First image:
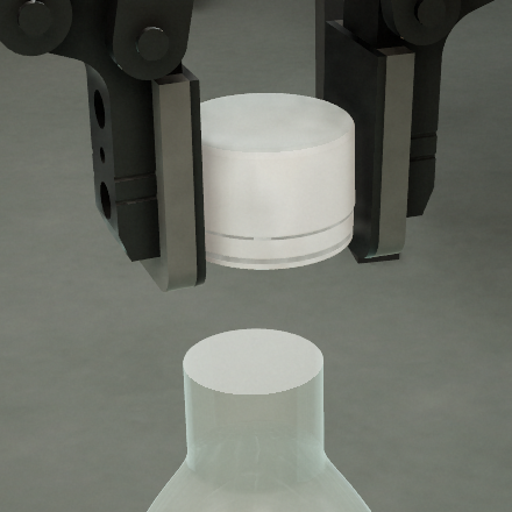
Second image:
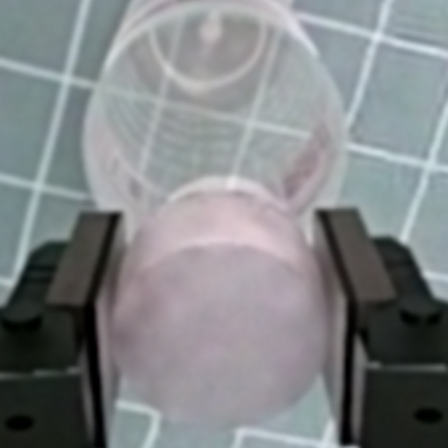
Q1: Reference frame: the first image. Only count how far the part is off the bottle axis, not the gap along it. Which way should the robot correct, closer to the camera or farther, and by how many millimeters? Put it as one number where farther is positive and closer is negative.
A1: +4.3 mm

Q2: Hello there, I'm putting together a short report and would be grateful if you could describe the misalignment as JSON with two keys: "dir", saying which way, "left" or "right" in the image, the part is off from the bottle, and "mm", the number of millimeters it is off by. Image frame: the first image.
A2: {"dir": "right", "mm": 2.7}
